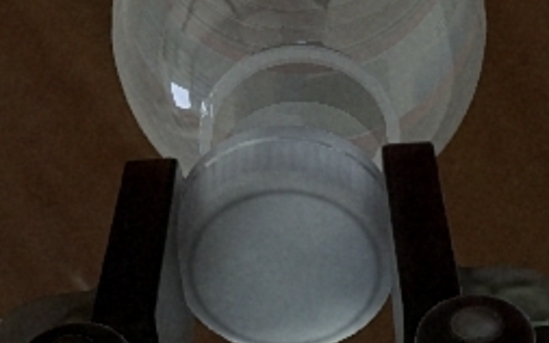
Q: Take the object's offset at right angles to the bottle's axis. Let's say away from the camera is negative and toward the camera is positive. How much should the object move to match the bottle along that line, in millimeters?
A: -2.0 mm
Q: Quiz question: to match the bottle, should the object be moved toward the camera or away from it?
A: Away from it
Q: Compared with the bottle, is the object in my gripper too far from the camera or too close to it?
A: It's too close to the camera.
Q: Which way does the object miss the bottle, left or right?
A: left
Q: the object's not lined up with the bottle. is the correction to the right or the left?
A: to the right
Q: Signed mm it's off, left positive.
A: 1.8 mm
